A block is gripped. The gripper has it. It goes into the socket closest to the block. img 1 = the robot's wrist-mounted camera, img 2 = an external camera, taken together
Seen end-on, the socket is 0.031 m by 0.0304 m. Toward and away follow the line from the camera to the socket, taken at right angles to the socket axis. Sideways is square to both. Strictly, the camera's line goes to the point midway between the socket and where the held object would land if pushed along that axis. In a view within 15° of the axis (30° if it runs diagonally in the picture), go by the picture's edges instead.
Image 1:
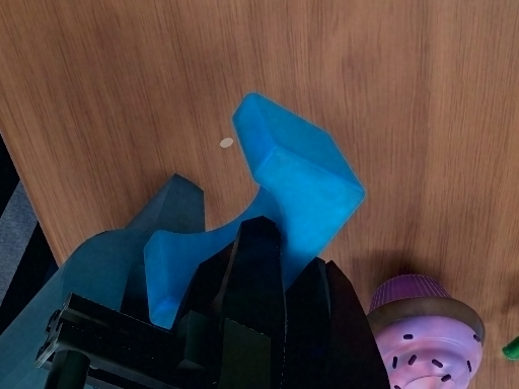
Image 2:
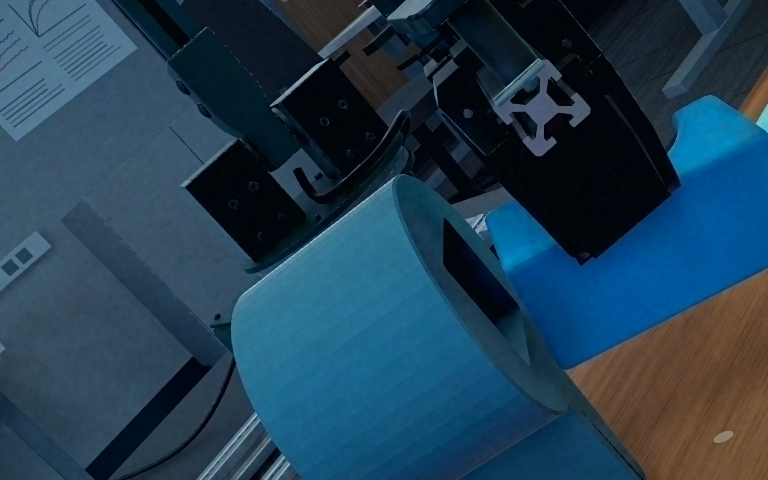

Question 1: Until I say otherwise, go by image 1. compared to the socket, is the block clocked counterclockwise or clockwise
counterclockwise

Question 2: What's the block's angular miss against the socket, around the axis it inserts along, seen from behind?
8 degrees counterclockwise

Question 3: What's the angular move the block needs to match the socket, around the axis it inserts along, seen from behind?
8 degrees clockwise

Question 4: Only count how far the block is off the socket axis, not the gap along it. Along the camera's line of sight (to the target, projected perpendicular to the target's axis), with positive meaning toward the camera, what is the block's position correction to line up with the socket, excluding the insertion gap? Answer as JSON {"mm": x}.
{"mm": 5.3}

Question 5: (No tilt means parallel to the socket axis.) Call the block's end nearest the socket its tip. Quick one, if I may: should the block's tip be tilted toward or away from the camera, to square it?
Away

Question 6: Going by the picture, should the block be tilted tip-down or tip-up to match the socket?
tip-up

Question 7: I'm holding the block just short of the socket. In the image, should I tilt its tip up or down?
Up

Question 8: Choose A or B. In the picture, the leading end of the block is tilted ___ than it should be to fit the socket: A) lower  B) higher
A

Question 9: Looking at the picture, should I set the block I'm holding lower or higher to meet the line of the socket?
lower

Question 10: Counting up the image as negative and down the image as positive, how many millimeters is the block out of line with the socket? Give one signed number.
-0.9 mm

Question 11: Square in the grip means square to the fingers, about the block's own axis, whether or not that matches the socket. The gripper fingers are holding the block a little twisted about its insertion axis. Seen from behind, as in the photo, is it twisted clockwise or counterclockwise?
Counterclockwise

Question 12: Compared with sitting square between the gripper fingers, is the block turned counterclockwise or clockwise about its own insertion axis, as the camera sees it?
Counterclockwise

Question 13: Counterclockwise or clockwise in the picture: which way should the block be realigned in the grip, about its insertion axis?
clockwise
